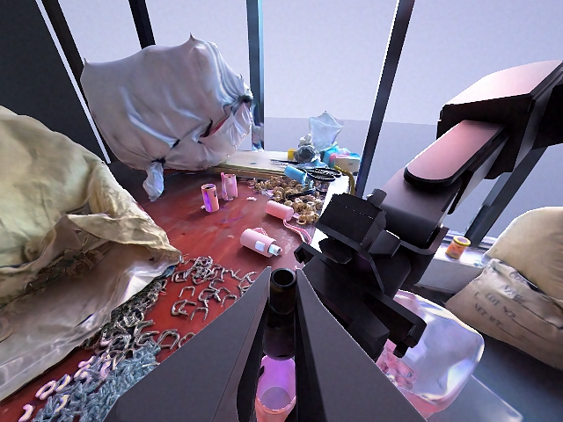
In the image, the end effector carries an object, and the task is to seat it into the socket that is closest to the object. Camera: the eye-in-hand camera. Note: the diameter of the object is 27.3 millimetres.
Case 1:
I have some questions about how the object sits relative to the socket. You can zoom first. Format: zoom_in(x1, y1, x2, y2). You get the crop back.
zoom_in(210, 222, 410, 422)
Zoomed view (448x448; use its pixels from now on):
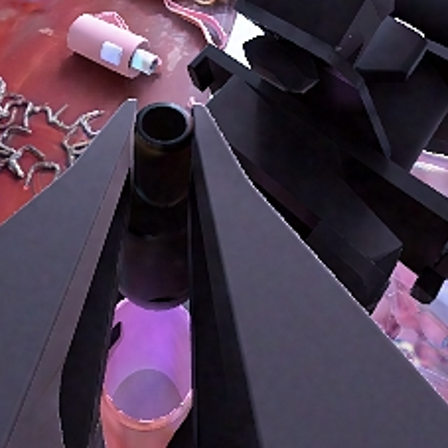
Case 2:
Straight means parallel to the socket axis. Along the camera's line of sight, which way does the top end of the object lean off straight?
Away from the camera
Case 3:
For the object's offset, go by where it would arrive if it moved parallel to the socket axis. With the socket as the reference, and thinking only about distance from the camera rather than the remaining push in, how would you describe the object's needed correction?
Closer to the camera
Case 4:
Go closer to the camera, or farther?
Closer.
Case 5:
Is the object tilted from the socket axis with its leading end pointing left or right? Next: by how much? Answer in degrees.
0 degrees
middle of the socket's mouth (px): [148, 352]
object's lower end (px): [157, 257]
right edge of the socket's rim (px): [197, 354]
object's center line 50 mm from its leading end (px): [163, 131]
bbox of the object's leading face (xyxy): [109, 211, 205, 312]
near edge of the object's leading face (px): [156, 313]
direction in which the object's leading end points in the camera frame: [-0.03, 0.88, 0.47]
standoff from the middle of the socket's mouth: 25 mm
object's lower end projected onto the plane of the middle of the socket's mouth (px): [156, 299]
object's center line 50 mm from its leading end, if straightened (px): [162, 139]
